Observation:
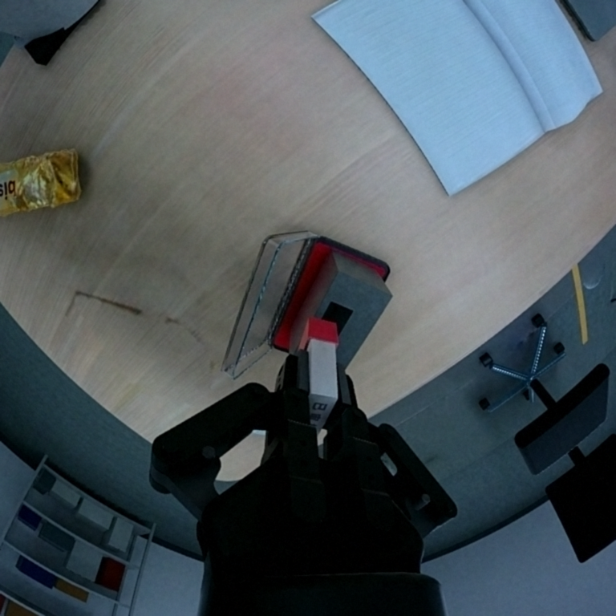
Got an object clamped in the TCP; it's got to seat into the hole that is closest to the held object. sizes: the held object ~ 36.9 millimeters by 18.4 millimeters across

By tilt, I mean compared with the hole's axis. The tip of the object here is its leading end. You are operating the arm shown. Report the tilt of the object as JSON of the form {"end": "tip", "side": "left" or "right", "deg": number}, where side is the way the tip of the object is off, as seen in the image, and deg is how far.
{"end": "tip", "side": "right", "deg": 2.5}

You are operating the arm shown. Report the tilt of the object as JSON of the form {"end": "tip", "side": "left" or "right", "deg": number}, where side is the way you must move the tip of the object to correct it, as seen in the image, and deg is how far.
{"end": "tip", "side": "left", "deg": 2.5}

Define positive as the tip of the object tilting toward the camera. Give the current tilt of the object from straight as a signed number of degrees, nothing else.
3.0

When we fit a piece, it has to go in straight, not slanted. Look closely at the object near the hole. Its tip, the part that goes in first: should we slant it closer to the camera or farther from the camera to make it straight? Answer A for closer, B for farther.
B

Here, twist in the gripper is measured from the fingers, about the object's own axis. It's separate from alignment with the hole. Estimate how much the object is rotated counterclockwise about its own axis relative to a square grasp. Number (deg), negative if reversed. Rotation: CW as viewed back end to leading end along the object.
9.0

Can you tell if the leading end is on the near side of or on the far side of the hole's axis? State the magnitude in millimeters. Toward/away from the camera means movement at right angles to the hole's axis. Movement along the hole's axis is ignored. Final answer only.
9.2 mm to the near side

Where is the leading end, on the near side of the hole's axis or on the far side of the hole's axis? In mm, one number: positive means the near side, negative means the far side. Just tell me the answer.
9.2

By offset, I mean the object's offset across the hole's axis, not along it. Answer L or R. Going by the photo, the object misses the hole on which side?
L

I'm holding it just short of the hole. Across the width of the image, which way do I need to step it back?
To the right.

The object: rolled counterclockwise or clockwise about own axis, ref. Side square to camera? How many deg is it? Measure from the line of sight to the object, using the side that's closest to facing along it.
16.3 deg clockwise

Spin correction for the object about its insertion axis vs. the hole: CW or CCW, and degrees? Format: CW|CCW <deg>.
CW 9.5

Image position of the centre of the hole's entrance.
(331, 325)

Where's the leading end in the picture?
(314, 342)

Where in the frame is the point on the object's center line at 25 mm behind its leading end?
(314, 366)

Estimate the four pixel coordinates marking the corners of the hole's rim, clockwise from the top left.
(330, 301), (353, 310), (331, 348), (309, 340)

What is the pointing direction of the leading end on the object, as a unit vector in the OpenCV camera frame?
[0.02, -0.50, 0.86]

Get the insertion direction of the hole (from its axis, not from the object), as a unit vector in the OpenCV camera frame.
[-0.02, -0.45, 0.89]

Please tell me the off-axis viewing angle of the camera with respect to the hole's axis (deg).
30.8

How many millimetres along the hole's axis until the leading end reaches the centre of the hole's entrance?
33.9 mm

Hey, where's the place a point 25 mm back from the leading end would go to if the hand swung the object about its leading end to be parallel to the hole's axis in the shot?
(316, 364)

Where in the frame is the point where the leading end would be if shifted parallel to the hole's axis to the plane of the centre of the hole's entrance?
(313, 317)
